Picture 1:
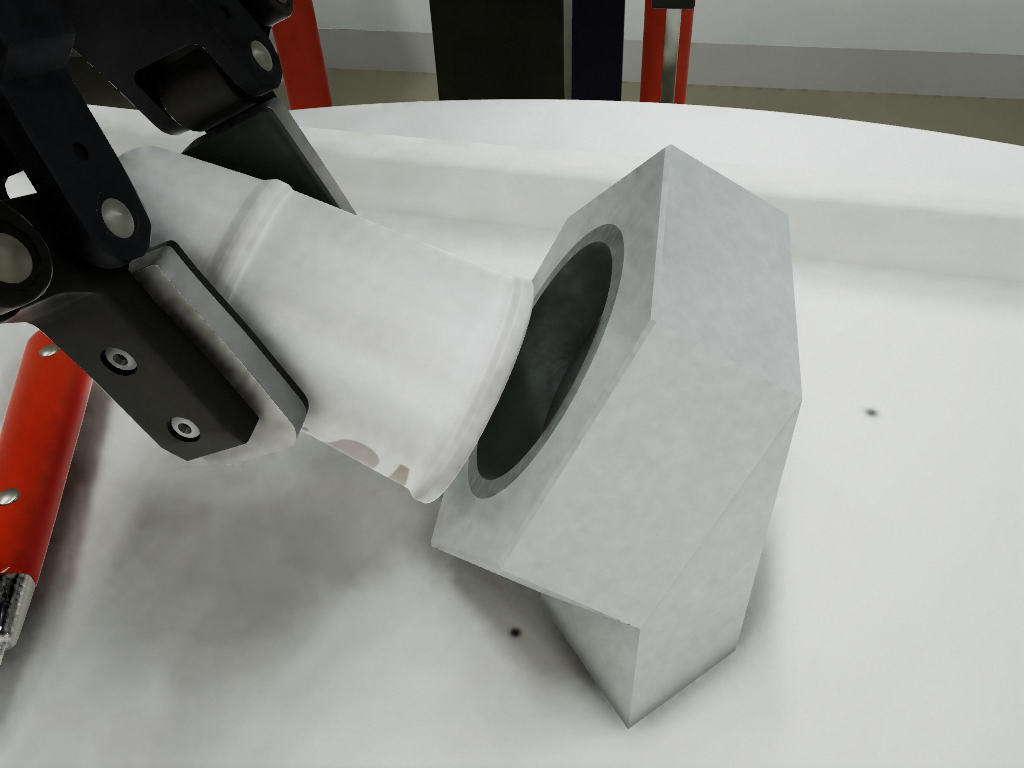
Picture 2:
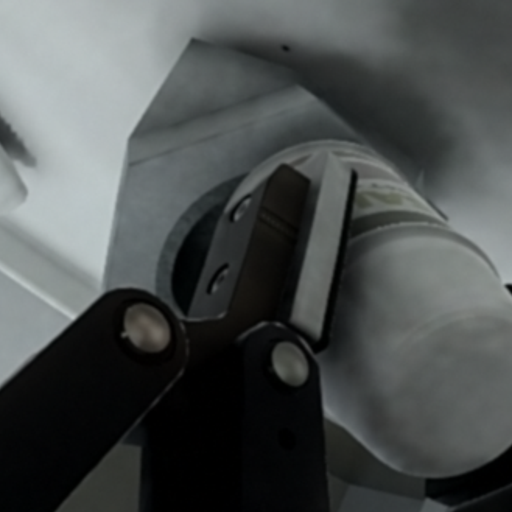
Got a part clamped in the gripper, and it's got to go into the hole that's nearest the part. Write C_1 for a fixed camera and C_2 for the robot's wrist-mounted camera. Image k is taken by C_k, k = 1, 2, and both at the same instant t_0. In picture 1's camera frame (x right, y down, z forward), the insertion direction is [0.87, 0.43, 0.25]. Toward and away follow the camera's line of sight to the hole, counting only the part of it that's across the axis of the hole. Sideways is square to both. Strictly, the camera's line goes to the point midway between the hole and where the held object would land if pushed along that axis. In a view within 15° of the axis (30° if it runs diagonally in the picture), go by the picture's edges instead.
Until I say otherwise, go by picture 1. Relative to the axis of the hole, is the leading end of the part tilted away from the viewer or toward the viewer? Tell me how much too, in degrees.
2.9 degrees toward
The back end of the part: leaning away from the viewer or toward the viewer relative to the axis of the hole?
away
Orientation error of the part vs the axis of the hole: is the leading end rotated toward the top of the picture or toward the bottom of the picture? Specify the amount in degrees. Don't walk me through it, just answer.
0.7 degrees up
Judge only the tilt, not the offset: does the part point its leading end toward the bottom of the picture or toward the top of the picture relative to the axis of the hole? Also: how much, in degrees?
0.7 degrees up
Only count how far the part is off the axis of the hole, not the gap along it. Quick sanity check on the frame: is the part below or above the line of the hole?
Below
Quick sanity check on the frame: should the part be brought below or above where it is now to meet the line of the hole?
Above
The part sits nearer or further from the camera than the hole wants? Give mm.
Further, 9.8 mm.
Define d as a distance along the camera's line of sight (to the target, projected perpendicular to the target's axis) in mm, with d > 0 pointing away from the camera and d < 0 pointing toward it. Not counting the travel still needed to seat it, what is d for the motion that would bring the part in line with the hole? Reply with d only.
-9.8
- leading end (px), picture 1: (477, 390)
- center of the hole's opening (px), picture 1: (539, 359)
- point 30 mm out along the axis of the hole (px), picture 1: (386, 281)
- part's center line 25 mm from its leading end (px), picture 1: (353, 332)
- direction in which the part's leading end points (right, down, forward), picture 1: [0.88, 0.42, 0.20]
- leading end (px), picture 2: (321, 244)
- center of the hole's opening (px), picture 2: (275, 284)
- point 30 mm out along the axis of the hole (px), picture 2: (304, 343)
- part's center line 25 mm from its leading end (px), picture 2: (359, 285)
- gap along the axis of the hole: 5.4 mm
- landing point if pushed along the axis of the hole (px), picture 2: (316, 236)
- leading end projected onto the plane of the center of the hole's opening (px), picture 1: (502, 402)
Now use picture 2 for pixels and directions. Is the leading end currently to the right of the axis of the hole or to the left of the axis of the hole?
right
